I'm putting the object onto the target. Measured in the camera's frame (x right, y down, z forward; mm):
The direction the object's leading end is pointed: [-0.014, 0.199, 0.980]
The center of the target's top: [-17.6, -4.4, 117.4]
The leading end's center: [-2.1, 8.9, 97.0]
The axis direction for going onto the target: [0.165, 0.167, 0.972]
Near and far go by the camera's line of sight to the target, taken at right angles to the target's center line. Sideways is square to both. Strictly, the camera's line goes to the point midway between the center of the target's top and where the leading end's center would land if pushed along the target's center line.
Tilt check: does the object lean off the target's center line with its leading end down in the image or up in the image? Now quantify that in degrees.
Down, 7°
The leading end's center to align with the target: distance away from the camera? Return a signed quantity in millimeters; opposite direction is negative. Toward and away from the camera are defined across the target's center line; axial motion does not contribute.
24.2
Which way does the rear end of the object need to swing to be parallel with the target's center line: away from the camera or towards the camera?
Away
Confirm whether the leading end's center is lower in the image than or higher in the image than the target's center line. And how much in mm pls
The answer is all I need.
Lower, 5.1 mm
